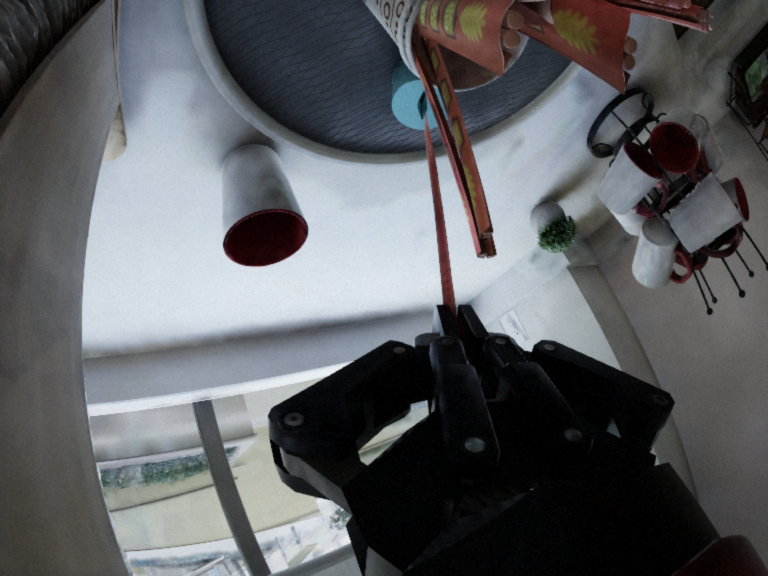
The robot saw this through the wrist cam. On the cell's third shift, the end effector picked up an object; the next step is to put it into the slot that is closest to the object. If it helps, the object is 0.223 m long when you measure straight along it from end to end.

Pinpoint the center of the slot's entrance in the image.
(422, 105)
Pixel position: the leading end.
(424, 124)
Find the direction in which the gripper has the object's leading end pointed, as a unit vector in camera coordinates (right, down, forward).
[0.01, -0.84, 0.55]
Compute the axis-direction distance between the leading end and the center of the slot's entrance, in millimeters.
7.2 mm
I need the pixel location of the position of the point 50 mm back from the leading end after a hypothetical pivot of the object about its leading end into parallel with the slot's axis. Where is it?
(427, 157)
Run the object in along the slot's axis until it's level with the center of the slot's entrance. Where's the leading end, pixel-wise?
(424, 119)
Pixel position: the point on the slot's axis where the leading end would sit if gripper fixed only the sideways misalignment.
(422, 109)
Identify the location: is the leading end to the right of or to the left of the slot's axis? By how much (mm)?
right, 1.0 mm
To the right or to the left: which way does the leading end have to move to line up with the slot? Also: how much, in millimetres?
left, 1.0 mm
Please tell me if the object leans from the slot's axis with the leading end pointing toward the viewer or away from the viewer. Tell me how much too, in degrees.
away, 3 degrees
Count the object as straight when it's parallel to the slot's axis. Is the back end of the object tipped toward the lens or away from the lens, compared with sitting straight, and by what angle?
Toward the lens, 3°
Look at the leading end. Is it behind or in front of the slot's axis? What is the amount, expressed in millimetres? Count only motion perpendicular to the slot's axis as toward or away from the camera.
behind, 15.6 mm
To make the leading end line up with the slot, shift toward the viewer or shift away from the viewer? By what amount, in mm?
toward, 15.6 mm
